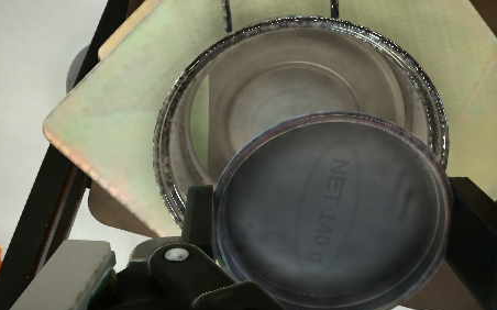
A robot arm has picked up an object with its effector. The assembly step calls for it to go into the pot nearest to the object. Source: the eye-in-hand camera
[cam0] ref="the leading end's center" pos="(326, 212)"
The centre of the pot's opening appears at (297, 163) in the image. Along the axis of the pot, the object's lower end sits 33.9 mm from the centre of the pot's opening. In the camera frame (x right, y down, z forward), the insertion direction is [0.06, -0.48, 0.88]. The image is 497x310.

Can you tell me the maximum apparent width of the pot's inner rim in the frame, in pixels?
287
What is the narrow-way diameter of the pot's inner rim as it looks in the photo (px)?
252
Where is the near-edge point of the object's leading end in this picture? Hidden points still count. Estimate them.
(311, 117)
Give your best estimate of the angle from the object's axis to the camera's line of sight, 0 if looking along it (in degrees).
29
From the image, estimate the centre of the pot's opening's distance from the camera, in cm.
20.0 cm
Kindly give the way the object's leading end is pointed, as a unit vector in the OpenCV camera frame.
[0.07, -0.42, 0.91]
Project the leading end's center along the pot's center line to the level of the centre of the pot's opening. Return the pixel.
(315, 159)
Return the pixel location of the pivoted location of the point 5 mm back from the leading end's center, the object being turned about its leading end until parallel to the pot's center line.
(328, 222)
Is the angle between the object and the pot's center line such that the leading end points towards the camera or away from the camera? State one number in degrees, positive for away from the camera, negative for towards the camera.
4
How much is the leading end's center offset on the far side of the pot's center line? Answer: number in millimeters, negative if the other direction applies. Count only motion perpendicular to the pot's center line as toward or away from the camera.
-0.4
